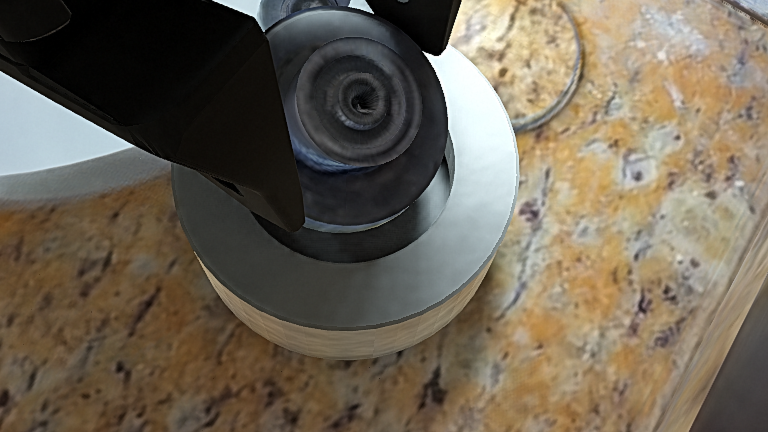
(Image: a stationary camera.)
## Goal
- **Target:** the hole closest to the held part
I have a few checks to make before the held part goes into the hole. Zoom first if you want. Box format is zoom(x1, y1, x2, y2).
zoom(250, 0, 670, 420)
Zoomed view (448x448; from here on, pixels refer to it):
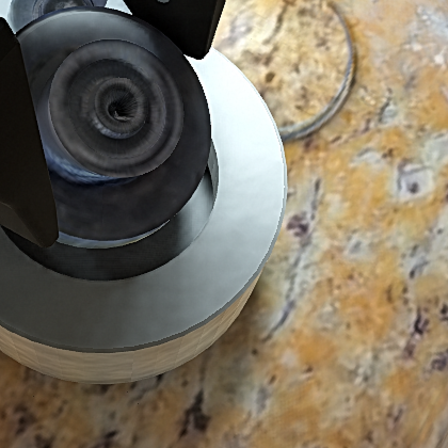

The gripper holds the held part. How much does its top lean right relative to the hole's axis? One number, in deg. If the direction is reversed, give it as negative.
17

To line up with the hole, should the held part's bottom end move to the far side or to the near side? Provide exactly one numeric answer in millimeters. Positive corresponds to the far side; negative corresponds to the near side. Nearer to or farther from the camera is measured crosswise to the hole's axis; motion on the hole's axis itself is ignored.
-4.1

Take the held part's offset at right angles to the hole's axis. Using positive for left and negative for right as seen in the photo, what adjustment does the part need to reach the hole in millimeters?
-2.0 mm

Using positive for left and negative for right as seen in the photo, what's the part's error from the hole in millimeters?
+2.0 mm

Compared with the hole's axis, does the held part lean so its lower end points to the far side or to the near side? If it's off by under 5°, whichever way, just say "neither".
far side

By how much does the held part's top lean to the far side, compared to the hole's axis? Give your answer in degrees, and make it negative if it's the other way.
-13
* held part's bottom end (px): (92, 128)
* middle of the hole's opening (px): (103, 170)
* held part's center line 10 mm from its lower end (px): (107, 116)
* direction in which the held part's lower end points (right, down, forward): [-0.34, 0.13, 0.93]
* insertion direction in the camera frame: [-0.03, 0.35, 0.93]
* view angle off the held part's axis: 22°
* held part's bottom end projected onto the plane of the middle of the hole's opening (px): (93, 153)
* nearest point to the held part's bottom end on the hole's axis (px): (102, 146)
